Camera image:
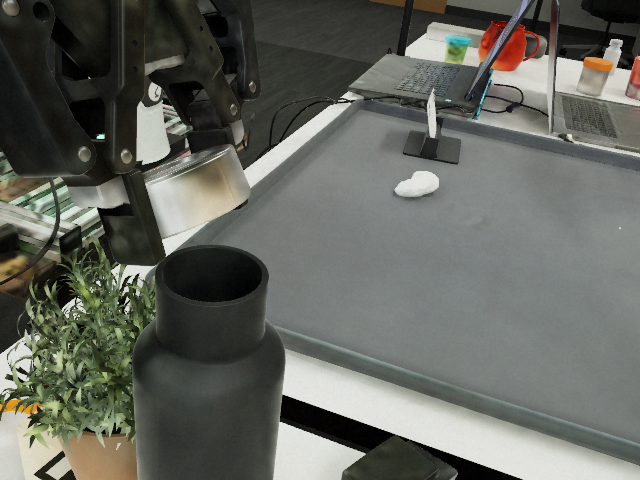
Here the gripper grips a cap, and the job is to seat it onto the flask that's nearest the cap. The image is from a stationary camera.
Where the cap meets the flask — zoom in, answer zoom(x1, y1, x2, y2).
zoom(90, 100, 350, 360)
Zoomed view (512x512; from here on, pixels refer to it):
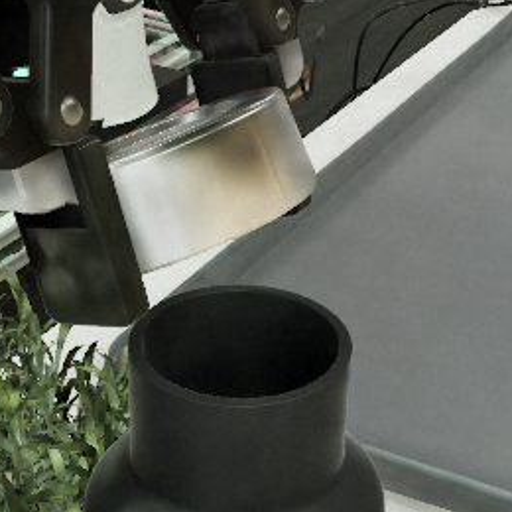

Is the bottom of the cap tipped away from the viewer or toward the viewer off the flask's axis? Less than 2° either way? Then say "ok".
toward

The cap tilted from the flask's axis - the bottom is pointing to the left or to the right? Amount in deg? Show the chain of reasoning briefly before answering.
Bottom at [196, 230]
20 mm back along its center line: [159, 145]
If it were straight, that would be at [197, 146]
The difference has a component of 38.9 px to the left
At about 4.85 px/mm, that's 38.9 / 4.85 = 8.0 mm
Its top leans asin(8.0 / 20) = 24° that way, so its bottom points to the right
Answer: 24° right

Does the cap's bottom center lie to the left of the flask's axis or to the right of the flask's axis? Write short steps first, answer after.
Bottom at [196, 230], flask at [241, 340]
Gap along the axis ≈ 22.9 mm
Pushed straight on, it lands at [195, 319]
Its miss has a component of 46.2 px to the left
Scale that way ≈ 4.54 px/mm
Offset = 46.2 / 4.54 = 10.2 mm
Answer: left

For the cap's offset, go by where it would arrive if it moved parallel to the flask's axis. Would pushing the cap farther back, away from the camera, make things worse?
Yes

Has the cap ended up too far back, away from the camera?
Yes

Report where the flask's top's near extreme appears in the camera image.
[242, 406]

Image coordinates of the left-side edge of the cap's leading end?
[71, 279]

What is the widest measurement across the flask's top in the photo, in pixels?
224

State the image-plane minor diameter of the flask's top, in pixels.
121

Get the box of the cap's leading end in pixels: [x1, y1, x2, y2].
[70, 178, 319, 288]

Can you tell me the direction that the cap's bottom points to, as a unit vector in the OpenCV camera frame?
[0.34, 0.90, 0.27]

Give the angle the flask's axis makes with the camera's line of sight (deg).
57
